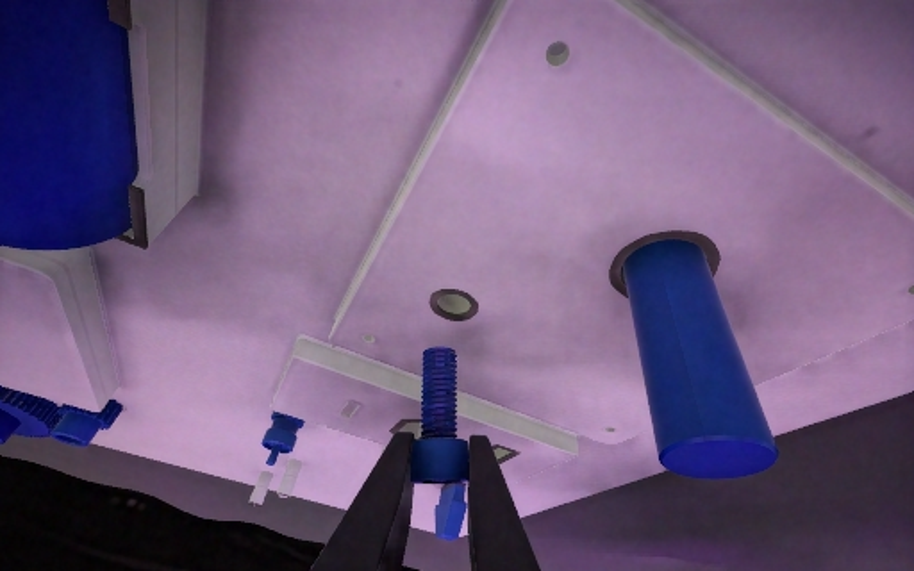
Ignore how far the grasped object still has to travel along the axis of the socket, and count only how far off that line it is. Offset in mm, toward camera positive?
-2.6 mm
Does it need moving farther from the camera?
No.
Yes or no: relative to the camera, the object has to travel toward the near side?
Yes
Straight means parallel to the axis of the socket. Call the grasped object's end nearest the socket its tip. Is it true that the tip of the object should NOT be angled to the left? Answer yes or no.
yes
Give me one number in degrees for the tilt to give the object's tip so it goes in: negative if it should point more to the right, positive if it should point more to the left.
-10°
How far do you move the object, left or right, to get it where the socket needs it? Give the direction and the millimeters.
1.5 mm right
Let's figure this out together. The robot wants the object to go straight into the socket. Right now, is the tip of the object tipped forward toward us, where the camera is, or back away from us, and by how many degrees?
Forward toward us, 14 degrees.
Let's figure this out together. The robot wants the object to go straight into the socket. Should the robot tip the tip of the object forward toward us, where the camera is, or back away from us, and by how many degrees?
Back away from us, 14 degrees.
